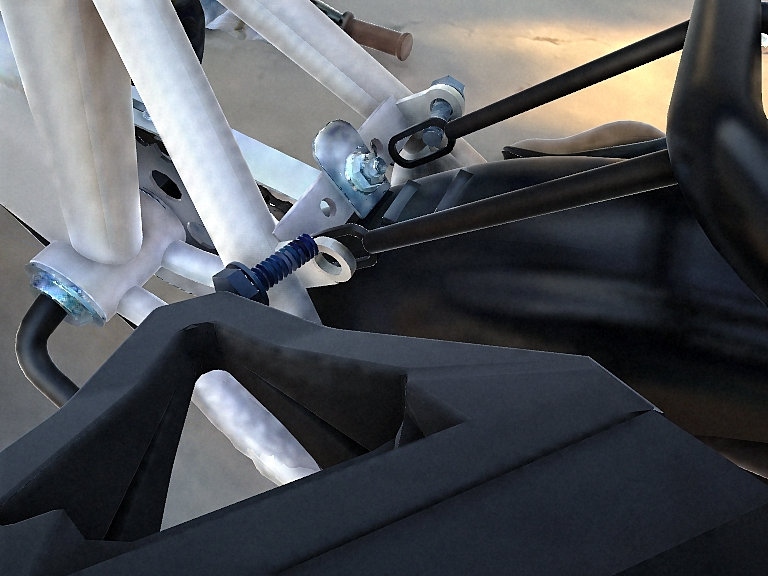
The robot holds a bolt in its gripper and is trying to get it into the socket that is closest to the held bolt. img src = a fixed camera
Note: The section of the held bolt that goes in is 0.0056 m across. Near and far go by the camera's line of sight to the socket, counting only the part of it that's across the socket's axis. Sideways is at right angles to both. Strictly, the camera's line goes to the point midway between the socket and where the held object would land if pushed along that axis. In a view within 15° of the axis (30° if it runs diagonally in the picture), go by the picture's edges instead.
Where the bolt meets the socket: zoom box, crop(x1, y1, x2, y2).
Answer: crop(200, 140, 420, 360)
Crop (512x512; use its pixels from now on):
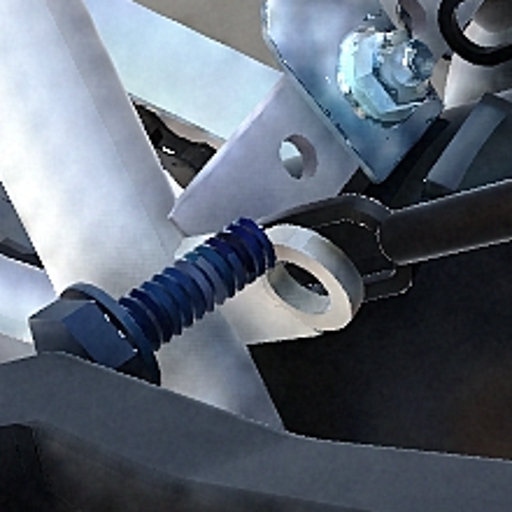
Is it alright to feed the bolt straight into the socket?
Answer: Not yet. Swing the bolt's back end 14 deg right, pivoting on its leading end. Move the bolt 5.9 mm right and 5.5 mm away from the camera. Then push it straight in.
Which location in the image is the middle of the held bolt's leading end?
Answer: x=254, y=244
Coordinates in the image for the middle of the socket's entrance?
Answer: x=298, y=288
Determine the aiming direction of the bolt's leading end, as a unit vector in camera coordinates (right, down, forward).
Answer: [0.63, -0.53, 0.57]
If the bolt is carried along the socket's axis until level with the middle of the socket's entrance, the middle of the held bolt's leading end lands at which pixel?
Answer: x=268, y=226
